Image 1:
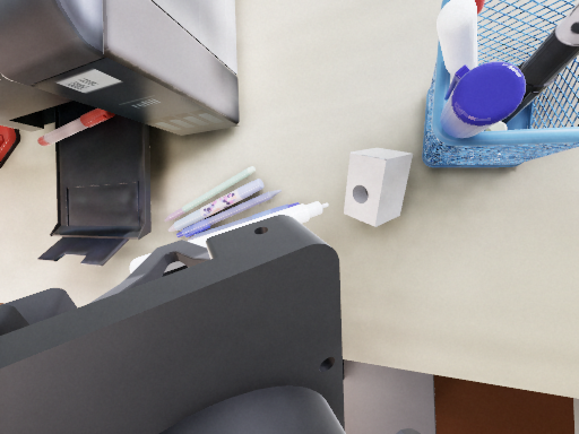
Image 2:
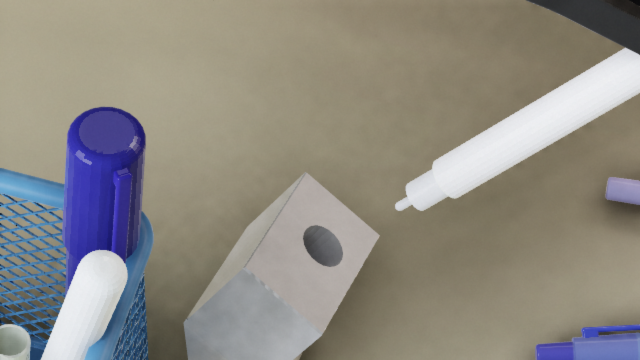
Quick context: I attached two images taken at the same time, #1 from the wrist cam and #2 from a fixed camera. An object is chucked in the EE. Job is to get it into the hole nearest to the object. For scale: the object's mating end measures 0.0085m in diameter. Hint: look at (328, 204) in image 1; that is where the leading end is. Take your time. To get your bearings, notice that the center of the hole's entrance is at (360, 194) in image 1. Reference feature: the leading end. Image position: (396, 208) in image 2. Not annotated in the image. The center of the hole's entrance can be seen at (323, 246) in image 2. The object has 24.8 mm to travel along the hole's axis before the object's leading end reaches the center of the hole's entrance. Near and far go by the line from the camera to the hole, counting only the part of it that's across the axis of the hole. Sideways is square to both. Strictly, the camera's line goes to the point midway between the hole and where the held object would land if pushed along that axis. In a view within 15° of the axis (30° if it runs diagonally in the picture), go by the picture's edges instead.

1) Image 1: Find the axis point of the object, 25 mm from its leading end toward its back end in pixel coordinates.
(295, 215)
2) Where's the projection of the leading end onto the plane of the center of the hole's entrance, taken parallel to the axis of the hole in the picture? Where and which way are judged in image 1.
(352, 196)
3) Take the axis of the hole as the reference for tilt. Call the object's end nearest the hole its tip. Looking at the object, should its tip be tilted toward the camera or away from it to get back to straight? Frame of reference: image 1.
away
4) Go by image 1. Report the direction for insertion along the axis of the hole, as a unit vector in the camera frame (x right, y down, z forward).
[0.78, -0.26, 0.57]
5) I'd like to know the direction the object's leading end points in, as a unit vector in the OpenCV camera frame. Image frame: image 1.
[0.88, -0.30, 0.35]
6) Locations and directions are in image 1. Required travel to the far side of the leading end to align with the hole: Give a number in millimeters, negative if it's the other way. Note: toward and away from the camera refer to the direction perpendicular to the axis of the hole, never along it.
-7
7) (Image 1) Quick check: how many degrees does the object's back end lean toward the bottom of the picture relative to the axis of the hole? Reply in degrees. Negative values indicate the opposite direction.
1
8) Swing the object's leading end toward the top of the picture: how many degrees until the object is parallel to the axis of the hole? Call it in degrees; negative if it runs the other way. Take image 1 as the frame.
-1
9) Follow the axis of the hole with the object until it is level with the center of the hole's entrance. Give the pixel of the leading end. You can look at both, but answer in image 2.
(345, 253)
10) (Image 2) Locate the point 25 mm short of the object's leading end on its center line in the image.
(466, 167)
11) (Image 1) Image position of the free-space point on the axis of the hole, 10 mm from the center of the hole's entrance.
(350, 197)
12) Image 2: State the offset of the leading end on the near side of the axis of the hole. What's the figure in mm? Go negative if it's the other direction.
-5
